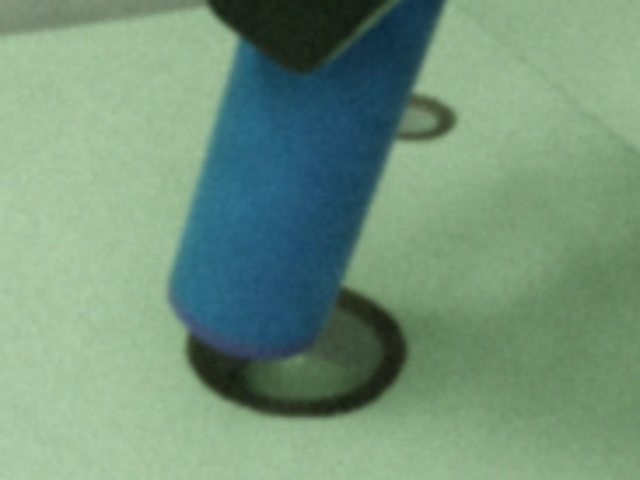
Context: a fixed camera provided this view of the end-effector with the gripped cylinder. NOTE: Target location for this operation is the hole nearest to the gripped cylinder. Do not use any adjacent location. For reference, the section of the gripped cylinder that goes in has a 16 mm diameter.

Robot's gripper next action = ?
Tilt the gripped cylinder's rear end 12 degrees left and 6 degrees to the far side, pivoting on its bottom. Shift the gripped cylinder 5.1 mm right and 1.9 mm to the far side. Then guide it straight in.
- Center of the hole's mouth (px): [297, 344]
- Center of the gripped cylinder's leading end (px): [247, 302]
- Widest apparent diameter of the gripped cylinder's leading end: 165 px
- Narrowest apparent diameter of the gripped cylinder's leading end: 112 px
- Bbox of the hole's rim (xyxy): [211, 292, 383, 400]
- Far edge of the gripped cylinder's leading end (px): [252, 248]
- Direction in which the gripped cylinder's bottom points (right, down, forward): [-0.27, 0.84, 0.47]

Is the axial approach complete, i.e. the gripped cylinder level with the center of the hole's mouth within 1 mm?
No
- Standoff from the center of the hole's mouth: 6.1 mm
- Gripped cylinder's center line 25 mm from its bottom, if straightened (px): [255, 72]
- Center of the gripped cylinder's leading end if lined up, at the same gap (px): [300, 293]
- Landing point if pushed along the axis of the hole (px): [245, 354]
